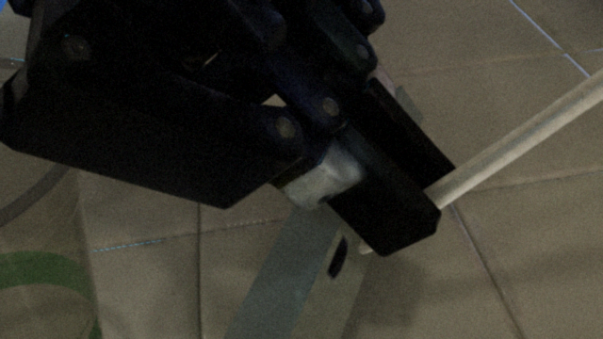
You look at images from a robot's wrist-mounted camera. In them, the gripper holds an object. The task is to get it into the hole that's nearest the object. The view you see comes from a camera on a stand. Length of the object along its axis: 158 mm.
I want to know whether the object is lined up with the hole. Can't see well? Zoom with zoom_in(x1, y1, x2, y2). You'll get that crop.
zoom_in(260, 59, 540, 339)
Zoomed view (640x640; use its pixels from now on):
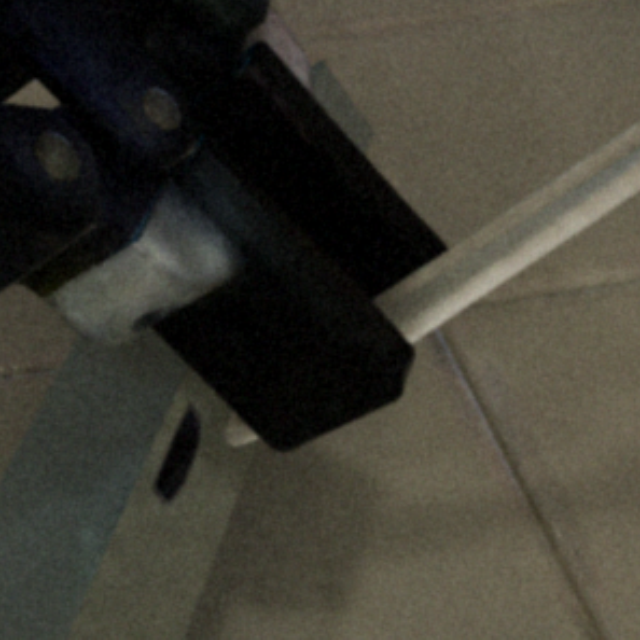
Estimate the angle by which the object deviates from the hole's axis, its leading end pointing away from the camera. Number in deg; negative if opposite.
8
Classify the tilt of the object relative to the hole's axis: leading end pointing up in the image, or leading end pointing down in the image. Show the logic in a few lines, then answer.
Leading end at (228, 433)
50 mm back along its center line: (499, 246)
If it were straight, that would be at (566, 320)
The difference has a component of 90.4 px up in the image
At about 8.86 px/mm, that's 90.4 / 8.86 = 10.2 mm
Its back end leans asin(10.2 / 50) = 12° that way, so its leading end points down in the image
So: Down
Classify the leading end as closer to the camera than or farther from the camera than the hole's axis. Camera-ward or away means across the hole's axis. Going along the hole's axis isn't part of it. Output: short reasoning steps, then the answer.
Leading end at (228, 433), hole at (180, 456)
Gap along the axis ≈ 2.7 mm
Pushed straight in, it lands at (212, 438)
Its miss has a component of 35.6 px farther from the camera
Scale that way ≈ 4.46 px/mm
Offset = 35.6 / 4.46 = 8.0 mm
So: Farther
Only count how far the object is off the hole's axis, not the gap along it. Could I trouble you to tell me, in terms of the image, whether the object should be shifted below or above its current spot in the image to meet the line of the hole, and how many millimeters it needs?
Below, 0.9 mm
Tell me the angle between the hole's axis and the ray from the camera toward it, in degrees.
53°
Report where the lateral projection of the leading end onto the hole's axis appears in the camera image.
(196, 451)
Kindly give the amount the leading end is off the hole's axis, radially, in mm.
8.0 mm
